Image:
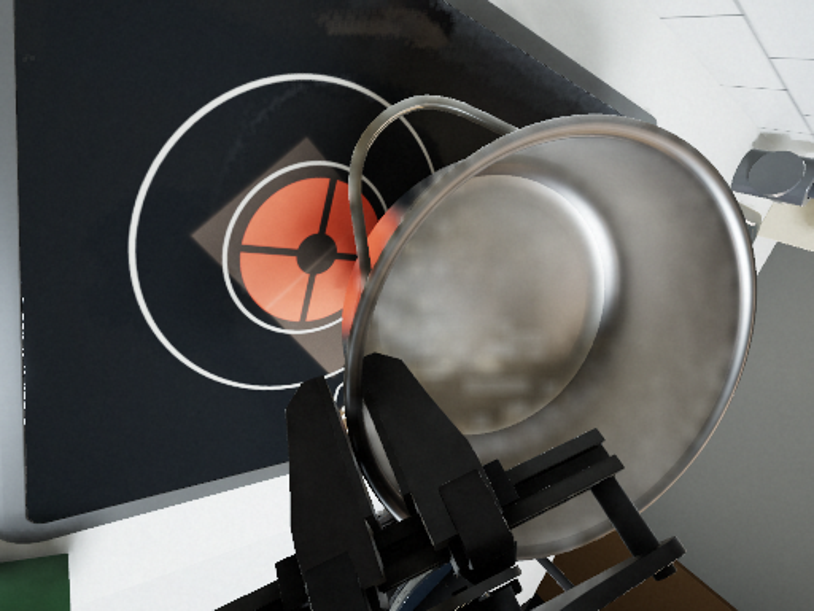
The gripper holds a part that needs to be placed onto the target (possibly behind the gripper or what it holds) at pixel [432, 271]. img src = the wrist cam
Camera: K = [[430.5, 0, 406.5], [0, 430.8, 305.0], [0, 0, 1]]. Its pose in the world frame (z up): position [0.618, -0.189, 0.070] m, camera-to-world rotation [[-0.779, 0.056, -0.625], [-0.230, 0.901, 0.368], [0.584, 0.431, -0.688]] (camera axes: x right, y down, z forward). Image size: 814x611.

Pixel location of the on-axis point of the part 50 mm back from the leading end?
(573, 365)

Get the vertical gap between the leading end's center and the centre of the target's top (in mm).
34 mm

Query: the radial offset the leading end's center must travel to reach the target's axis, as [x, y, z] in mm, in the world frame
[-0.3, -2.9, 0.0]

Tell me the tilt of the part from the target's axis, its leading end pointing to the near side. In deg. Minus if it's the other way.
-24

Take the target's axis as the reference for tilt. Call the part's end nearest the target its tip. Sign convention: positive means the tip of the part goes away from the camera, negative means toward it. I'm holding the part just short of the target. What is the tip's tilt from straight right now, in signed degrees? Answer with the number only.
24

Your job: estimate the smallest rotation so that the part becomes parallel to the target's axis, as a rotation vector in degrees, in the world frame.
[-10, -22, 0]

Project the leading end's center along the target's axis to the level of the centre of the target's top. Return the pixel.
(430, 277)

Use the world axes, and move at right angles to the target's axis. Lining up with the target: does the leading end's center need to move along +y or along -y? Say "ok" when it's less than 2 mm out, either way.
-y

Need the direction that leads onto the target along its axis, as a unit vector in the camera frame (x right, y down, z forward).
[-0.58, -0.43, 0.69]

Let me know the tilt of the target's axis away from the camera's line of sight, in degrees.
47°

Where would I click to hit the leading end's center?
(488, 313)
